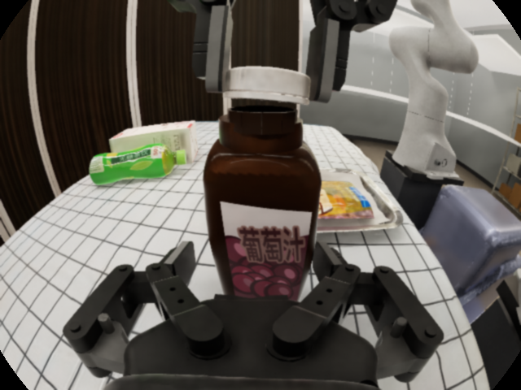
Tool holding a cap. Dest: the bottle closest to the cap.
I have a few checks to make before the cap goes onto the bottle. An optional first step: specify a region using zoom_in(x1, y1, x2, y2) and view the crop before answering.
zoom_in(180, 10, 340, 170)
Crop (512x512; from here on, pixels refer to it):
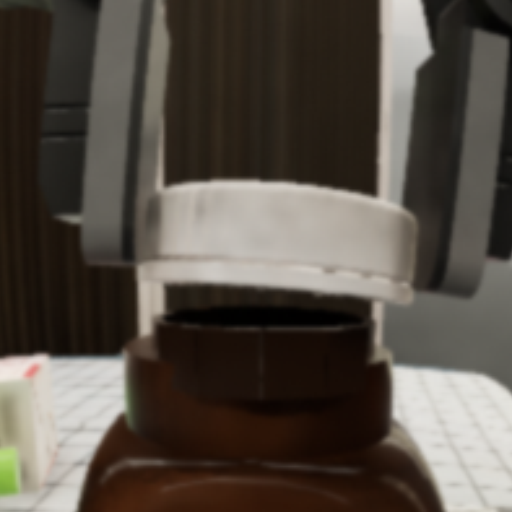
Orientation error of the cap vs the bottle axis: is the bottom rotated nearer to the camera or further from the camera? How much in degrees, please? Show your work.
If it were straight, the cap would be seen about 86° from end-on
It's seen about 91° from end-on
Its top leans 91 - 86 = 5° further from the camera, so its bottom points nearer to the camera
Answer: Nearer, 5 degrees
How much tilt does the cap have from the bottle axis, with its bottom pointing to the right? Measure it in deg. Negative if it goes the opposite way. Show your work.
Bottom at (275, 289)
10 mm back along its center line: (281, 222)
If it were straight, that would be at (277, 221)
The difference has a component of 4.8 px to the right
At about 7.12 px/mm, that's 4.8 / 7.12 = 0.7 mm
Its top leans asin(0.7 / 10) = 4° that way, so its bottom points to the left
Answer: -4
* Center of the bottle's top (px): (263, 315)
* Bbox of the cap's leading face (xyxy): [140, 281, 411, 305]
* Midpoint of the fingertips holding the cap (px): (283, 229)
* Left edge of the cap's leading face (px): (141, 282)
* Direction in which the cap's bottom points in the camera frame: [-0.08, 0.90, 0.43]
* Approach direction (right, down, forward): [-0.01, 0.87, 0.50]
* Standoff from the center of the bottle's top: 4.1 mm
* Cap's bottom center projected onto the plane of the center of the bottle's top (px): (275, 317)
